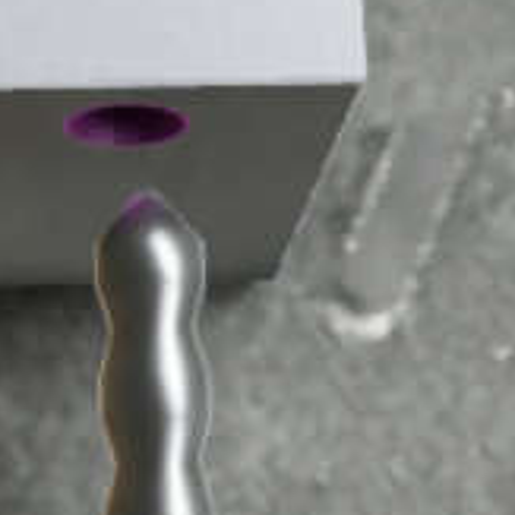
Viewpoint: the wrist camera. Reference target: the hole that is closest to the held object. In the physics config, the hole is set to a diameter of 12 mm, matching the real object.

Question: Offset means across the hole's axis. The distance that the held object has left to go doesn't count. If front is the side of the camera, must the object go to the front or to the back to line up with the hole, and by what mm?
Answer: To the back, 7.2 mm.
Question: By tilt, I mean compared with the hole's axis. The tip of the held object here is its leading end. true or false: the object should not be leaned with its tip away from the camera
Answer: false
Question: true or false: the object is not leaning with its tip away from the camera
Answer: true
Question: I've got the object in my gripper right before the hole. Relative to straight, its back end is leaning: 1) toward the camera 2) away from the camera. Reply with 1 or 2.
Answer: 2
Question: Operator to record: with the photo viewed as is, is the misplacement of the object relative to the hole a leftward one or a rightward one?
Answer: Rightward
